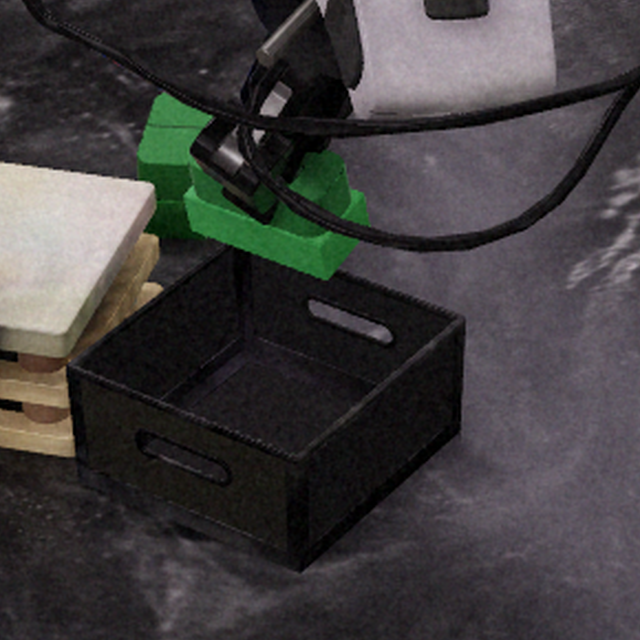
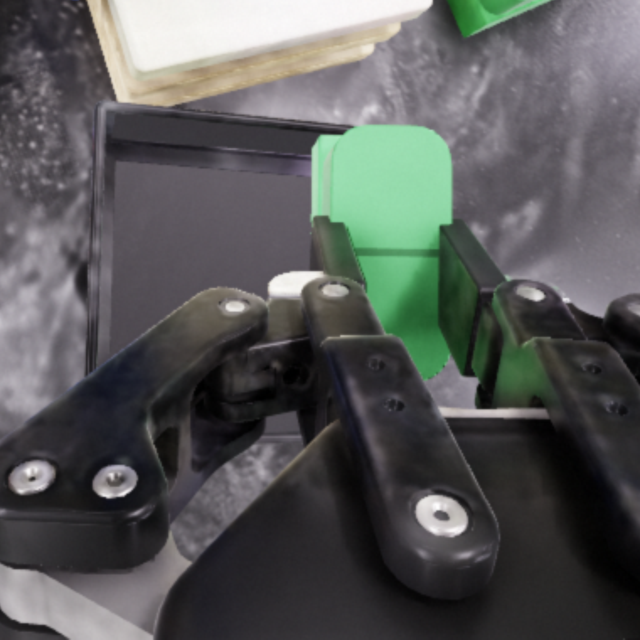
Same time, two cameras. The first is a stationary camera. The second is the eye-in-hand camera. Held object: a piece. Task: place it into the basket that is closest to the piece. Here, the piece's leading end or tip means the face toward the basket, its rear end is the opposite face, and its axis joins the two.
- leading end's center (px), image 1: [280, 229]
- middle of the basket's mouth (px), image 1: [268, 340]
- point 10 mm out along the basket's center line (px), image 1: [267, 319]
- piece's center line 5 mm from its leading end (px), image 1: [278, 219]
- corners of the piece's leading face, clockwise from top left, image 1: [235, 178], [371, 227], [327, 281], [190, 230]
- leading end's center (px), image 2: [364, 255]
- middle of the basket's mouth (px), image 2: [261, 278]
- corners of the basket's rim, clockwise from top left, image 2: [105, 109], [408, 136], [404, 432], [90, 443]
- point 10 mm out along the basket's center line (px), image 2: [269, 278]
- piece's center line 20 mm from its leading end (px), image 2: [377, 254]
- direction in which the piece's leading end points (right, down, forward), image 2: [-0.02, 0.05, 1.00]
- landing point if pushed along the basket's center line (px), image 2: [319, 259]
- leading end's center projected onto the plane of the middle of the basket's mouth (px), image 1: [283, 309]
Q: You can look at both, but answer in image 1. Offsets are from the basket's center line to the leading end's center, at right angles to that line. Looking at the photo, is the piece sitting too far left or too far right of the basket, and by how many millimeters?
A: Too far right, 6 mm
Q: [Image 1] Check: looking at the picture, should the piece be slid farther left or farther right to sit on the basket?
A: Farther left
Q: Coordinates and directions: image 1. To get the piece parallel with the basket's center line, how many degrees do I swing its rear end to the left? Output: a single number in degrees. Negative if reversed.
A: -8
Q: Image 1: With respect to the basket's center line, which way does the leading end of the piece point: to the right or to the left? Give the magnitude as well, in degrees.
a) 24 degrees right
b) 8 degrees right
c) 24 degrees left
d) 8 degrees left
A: b
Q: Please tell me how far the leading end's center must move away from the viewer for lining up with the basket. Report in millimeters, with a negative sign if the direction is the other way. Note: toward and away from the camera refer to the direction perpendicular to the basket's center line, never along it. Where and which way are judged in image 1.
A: -21
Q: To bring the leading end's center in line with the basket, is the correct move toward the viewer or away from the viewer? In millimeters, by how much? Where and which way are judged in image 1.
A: toward, 21 mm
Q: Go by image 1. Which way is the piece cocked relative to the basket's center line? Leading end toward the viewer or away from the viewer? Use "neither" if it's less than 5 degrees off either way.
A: away
